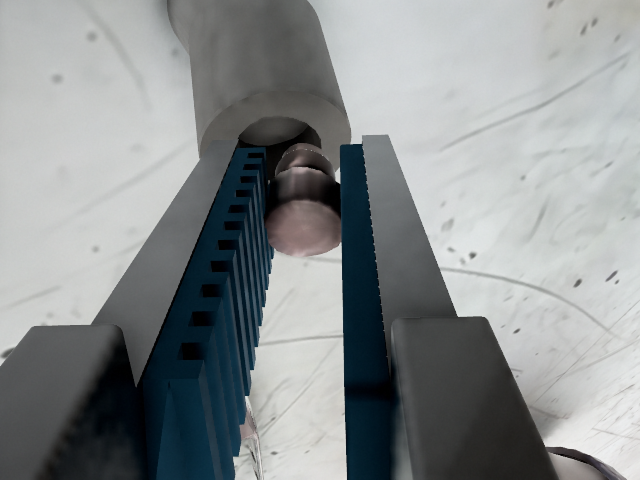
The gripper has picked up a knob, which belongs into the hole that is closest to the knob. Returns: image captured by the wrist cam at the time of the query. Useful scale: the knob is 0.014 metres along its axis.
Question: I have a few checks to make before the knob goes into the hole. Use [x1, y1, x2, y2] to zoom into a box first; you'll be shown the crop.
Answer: [170, 0, 480, 310]
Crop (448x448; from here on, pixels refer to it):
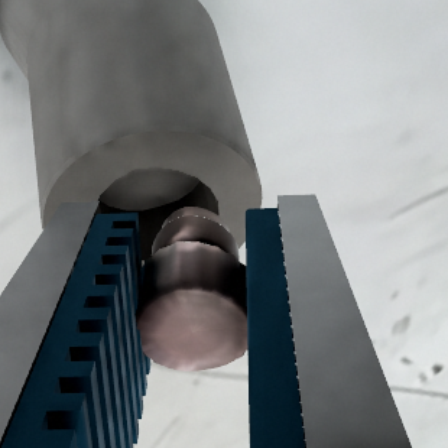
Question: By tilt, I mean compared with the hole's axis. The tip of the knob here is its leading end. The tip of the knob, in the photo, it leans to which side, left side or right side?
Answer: right
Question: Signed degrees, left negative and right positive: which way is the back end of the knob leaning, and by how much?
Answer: -10°
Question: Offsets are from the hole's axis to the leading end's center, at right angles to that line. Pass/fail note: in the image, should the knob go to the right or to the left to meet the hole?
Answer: To the left
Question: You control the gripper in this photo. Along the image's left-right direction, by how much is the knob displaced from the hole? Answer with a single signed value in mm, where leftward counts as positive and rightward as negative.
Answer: -3.8 mm
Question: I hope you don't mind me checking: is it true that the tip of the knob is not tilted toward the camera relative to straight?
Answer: Yes
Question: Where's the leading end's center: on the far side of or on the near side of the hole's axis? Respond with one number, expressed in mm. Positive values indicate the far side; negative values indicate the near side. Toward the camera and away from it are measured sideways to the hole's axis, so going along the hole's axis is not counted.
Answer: -4.9
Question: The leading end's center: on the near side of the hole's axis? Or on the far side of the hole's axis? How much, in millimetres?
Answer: 4.9 mm to the near side
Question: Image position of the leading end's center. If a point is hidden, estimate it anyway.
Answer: [195, 234]
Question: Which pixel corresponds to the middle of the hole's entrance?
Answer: [154, 216]
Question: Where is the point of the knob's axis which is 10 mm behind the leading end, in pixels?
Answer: [191, 302]
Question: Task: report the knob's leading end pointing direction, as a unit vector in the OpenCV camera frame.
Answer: [0.01, -0.72, 0.69]
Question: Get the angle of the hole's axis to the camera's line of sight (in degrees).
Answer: 46
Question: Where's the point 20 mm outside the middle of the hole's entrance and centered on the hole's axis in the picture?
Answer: [182, 363]
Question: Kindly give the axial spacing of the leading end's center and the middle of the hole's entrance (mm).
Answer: 8.2
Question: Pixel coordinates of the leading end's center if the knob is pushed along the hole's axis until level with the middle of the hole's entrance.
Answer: [182, 178]
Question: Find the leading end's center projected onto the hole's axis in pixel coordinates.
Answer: [164, 272]
